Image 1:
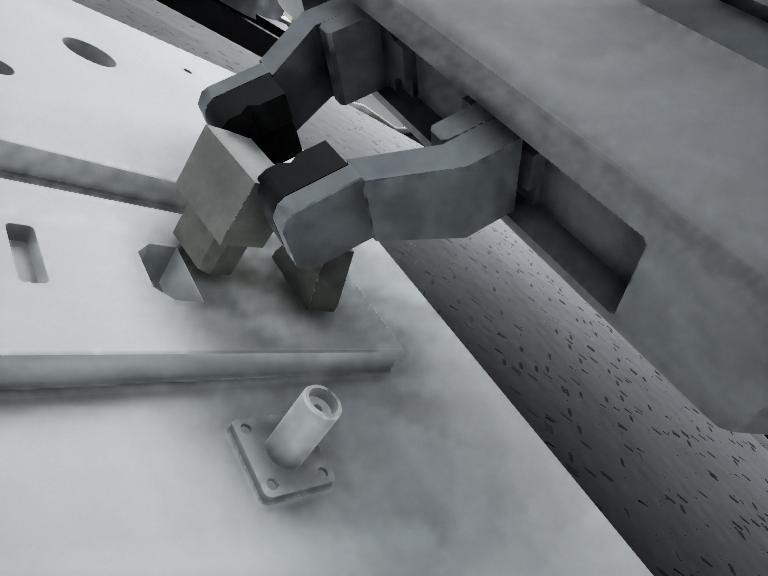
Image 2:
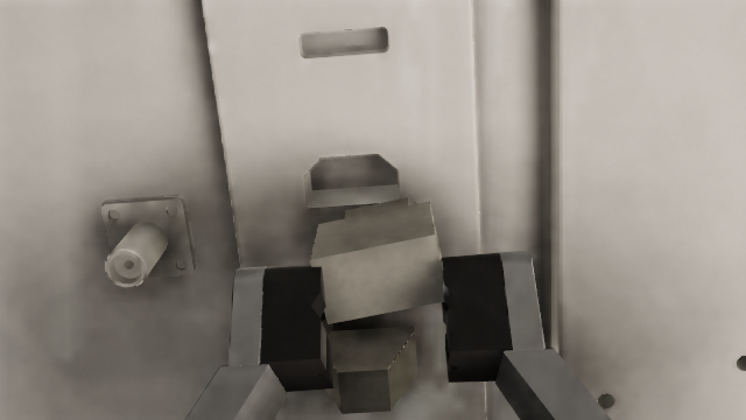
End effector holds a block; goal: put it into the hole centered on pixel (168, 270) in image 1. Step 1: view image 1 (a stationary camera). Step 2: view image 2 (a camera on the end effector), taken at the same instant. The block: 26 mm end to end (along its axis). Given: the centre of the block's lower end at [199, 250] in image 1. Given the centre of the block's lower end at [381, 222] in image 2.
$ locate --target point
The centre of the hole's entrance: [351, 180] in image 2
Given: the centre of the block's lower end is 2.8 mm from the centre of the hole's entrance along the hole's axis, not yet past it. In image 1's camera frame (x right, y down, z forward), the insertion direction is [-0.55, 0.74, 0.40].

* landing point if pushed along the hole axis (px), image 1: [194, 259]
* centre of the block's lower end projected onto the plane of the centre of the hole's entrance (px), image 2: [381, 217]
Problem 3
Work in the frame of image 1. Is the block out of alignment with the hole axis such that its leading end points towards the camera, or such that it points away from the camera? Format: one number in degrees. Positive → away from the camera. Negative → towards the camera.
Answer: 0
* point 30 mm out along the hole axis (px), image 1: [228, 156]
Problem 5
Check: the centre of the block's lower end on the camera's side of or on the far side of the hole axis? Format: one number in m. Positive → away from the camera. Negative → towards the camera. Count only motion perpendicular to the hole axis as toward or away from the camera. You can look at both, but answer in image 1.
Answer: 0.0090
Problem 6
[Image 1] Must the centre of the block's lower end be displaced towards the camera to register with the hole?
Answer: yes
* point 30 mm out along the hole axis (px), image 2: [343, 236]
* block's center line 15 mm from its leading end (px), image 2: [380, 253]
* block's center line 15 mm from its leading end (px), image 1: [228, 199]
